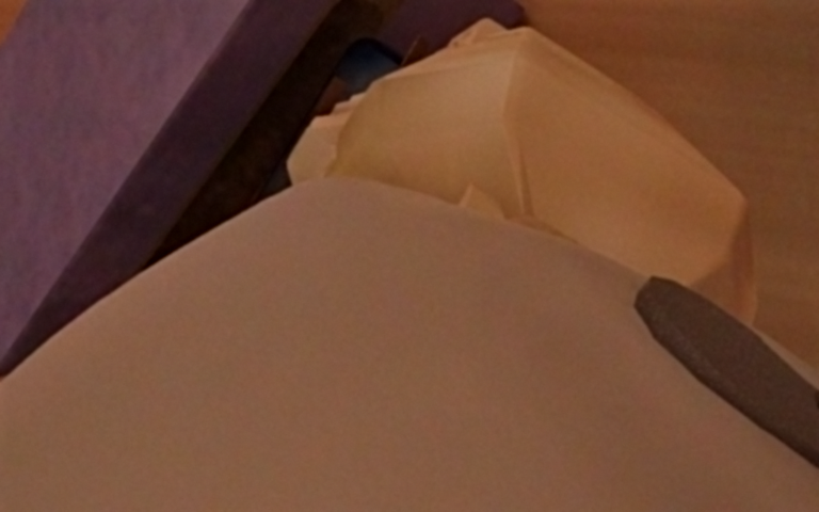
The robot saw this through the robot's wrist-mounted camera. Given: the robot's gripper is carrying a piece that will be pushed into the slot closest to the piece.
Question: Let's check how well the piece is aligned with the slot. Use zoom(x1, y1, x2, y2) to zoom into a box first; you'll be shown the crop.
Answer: zoom(20, 0, 500, 480)
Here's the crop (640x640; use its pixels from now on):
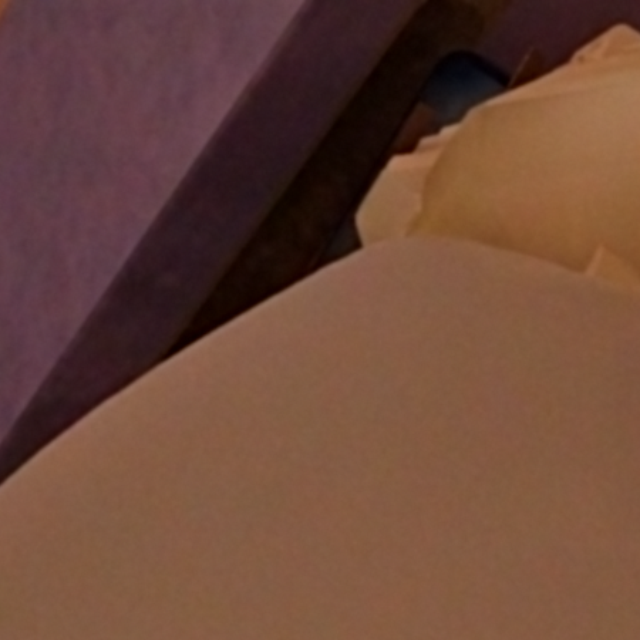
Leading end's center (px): (335, 252)
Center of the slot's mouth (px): (312, 210)
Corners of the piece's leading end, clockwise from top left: (440, 42), (474, 54), (247, 426), (201, 442)
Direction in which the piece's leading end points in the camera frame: [-0.79, -0.59, 0.18]
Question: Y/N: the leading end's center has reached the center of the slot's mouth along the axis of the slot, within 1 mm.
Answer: No
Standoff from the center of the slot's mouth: 8 mm
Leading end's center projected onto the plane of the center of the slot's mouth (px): (301, 218)
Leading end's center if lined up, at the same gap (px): (345, 244)
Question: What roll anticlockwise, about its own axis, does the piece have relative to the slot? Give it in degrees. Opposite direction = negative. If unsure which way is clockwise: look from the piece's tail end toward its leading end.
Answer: -1
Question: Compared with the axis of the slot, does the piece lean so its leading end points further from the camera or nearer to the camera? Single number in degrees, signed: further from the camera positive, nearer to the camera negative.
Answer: -2
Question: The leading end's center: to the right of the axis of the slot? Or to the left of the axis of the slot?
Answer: Left
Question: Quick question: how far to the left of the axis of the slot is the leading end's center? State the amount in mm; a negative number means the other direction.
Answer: 2
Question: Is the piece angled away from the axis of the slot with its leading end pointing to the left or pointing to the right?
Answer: Left
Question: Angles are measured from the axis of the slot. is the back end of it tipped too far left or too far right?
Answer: right
